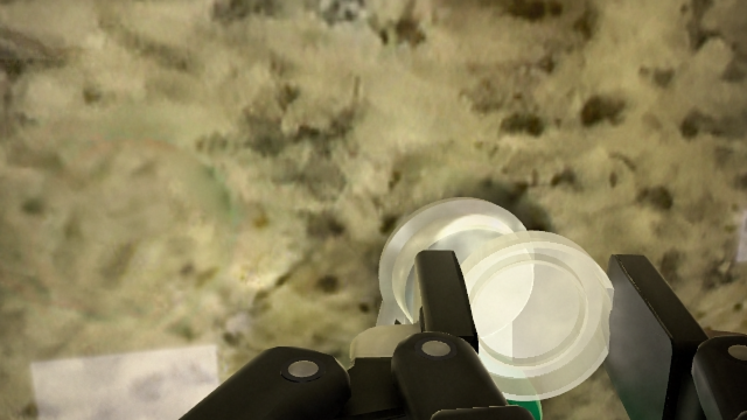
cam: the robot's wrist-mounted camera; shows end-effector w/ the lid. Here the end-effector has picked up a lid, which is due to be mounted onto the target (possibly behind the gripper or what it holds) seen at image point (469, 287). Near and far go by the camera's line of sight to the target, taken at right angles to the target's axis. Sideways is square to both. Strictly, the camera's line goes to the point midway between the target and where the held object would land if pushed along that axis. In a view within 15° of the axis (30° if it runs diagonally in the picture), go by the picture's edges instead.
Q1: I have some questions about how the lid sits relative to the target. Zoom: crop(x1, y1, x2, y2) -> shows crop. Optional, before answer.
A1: crop(330, 20, 730, 420)
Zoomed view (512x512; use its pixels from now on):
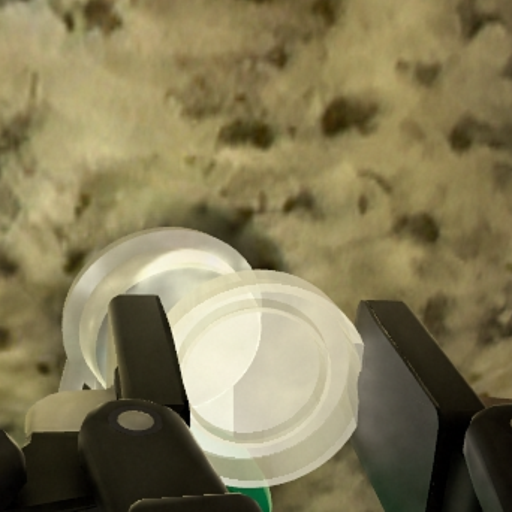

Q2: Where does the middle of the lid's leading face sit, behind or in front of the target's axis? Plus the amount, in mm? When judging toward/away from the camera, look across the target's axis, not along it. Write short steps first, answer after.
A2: Leading end at (249, 367), target at (178, 341)
Gap along the axis ≈ 6.1 mm
Pushed straight on, it lands at (235, 349)
Its miss has a component of 39.8 px away from the viewer
Scale that way ≈ 5.58 px/mm
Offset = 39.8 / 5.58 = 7.1 mm
Answer: 7.1 mm behind

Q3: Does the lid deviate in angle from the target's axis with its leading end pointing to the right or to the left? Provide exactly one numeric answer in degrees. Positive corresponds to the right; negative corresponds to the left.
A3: 7

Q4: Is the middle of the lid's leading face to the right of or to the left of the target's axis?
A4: Right

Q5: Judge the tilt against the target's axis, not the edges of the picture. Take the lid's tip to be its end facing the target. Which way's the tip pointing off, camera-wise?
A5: Away from the camera.
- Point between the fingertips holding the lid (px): (251, 355)
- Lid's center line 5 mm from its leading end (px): (256, 382)
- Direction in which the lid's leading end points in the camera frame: [-0.03, -0.33, 0.94]
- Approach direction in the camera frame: [-0.21, -0.36, 0.91]
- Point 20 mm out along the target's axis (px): (222, 406)
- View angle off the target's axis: 32 deg
